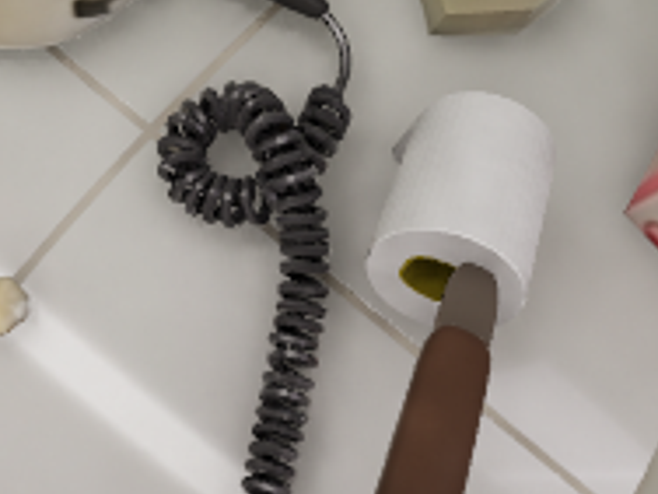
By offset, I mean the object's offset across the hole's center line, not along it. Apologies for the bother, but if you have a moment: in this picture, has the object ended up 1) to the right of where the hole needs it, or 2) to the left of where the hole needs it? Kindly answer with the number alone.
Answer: 1
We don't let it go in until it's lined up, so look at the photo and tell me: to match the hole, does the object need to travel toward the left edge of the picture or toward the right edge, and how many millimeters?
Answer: Toward the left edge, 8 mm
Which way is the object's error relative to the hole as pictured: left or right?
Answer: Right
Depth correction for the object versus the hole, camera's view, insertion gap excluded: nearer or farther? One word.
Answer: farther
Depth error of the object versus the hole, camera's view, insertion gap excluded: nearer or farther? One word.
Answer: nearer
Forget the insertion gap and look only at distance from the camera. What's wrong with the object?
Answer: Too close to the camera.
